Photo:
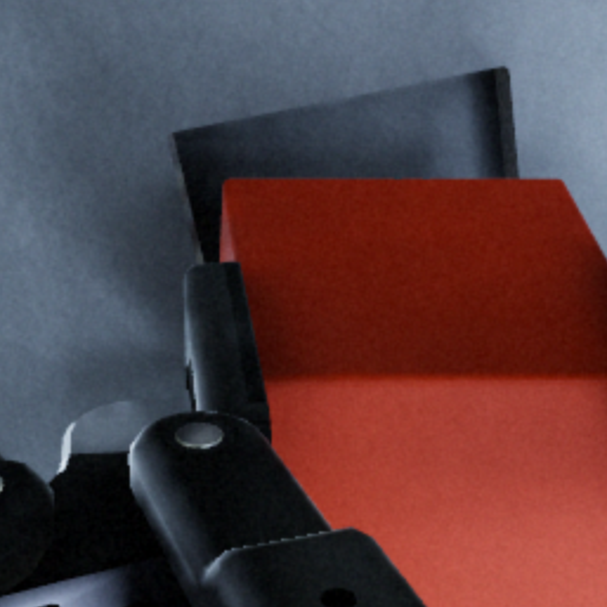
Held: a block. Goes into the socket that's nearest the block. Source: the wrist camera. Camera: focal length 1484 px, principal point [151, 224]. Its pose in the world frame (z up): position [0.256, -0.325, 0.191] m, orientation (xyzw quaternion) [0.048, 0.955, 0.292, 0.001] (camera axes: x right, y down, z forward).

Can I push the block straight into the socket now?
No. Tilt the block's rear end 4 deg away from the viewer, pivoting on its leading end. Twist it 13 deg anticlockwise, as seen from its rear end. Move the block 5 mm toward the viewer. Then guide it straight in.
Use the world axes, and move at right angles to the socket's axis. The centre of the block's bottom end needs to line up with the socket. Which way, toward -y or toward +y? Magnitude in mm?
-y, 5 mm
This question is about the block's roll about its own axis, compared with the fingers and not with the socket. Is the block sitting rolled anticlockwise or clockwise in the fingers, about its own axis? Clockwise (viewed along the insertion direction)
Clockwise
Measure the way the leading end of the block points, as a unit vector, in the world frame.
[0.01, 0.07, -1.00]
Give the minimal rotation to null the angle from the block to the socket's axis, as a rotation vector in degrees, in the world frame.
[-4, 0, 0]
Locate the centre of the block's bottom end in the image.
[378, 318]
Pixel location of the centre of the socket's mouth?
[358, 238]
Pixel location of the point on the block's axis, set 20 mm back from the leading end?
[404, 408]
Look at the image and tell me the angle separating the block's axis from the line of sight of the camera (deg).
35 deg
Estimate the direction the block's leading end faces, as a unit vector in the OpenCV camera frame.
[-0.03, -0.50, 0.86]
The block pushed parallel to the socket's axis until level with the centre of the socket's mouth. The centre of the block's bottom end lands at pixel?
[365, 267]
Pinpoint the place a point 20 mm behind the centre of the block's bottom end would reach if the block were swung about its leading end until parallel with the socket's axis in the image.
[403, 417]
